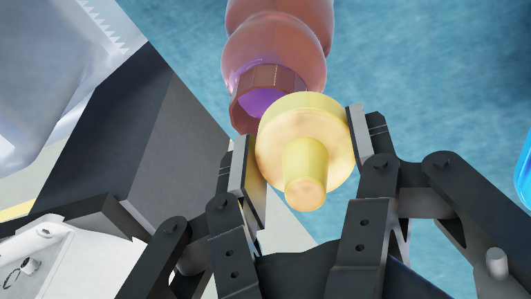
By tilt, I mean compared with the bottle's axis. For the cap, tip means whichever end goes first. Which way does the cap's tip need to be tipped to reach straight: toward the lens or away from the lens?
Toward the lens, by 15°.
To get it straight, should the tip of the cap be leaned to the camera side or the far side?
Lean it 15° to the camera side.
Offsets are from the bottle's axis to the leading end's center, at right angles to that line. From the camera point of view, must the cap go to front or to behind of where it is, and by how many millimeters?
To behind, 1 mm
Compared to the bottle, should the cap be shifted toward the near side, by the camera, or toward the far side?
Toward the far side, 1 mm.
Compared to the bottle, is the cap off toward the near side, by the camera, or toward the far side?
Toward the near side, 1 mm.
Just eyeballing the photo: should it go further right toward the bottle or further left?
It should go further left.
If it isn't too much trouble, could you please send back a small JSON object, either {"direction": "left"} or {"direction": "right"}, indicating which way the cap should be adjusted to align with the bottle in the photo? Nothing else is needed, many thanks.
{"direction": "left"}
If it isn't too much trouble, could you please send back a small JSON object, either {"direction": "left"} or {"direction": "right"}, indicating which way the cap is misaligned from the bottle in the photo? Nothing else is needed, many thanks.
{"direction": "right"}
